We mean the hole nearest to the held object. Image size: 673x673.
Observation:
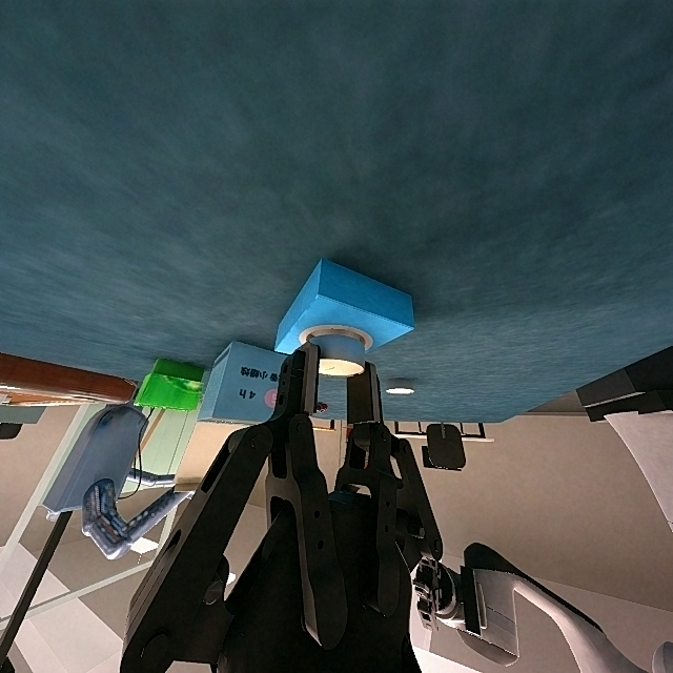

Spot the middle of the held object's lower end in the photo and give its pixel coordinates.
(335, 346)
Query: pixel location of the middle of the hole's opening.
(335, 342)
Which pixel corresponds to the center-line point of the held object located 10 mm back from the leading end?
(334, 361)
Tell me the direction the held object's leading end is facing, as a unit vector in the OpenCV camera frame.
[0.06, -0.90, 0.42]
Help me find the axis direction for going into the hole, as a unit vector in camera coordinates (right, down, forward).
[0.06, -0.90, 0.42]
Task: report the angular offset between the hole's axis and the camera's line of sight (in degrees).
66
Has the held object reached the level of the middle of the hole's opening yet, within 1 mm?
No
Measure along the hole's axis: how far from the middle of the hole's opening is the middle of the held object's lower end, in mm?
4.1 mm
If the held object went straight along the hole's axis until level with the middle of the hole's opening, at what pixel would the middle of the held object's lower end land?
(335, 341)
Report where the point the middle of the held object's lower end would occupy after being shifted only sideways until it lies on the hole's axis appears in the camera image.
(335, 347)
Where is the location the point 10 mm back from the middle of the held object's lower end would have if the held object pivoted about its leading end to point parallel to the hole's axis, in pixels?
(334, 361)
